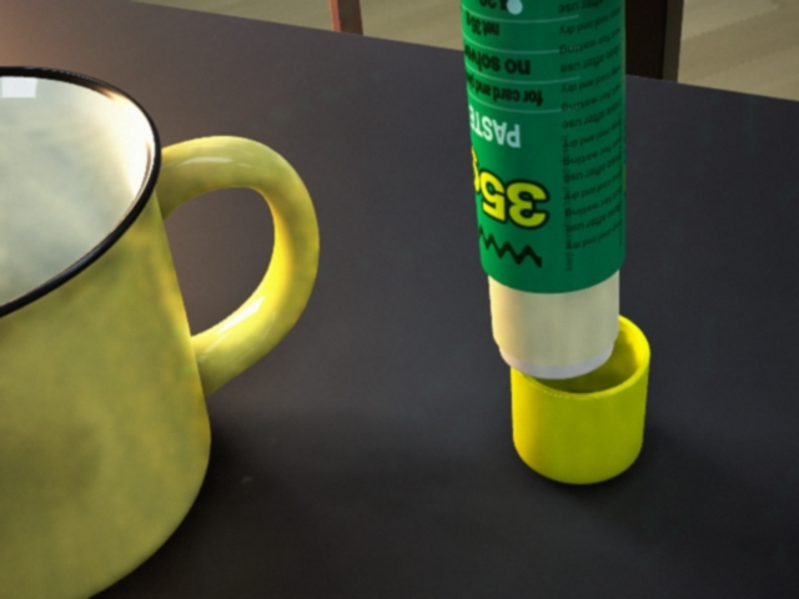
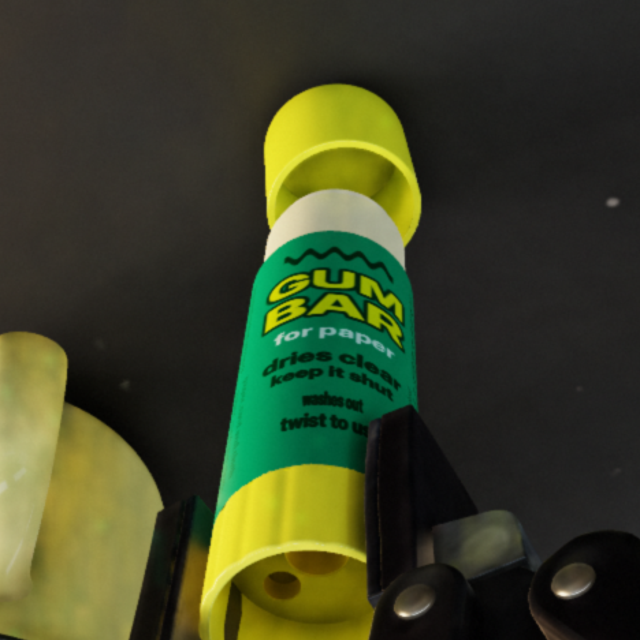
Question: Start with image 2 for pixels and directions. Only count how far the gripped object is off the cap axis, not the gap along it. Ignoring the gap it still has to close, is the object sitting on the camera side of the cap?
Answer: No
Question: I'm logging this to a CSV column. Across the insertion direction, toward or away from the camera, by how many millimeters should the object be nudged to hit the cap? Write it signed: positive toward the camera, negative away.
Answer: 5.3
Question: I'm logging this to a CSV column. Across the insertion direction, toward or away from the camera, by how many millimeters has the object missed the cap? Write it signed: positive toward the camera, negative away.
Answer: -5.3
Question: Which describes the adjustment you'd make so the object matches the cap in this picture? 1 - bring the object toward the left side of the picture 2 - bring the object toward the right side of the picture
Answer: 2
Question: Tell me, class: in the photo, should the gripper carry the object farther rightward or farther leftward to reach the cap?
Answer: It should carry it farther rightward.
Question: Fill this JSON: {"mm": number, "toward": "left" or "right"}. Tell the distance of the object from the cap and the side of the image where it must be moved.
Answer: {"mm": 2.6, "toward": "right"}
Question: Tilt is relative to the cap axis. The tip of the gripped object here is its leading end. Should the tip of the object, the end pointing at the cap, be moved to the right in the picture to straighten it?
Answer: No
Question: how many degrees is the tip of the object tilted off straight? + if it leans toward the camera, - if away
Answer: -3.9°
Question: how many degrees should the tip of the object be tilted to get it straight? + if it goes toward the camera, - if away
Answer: +3.9°
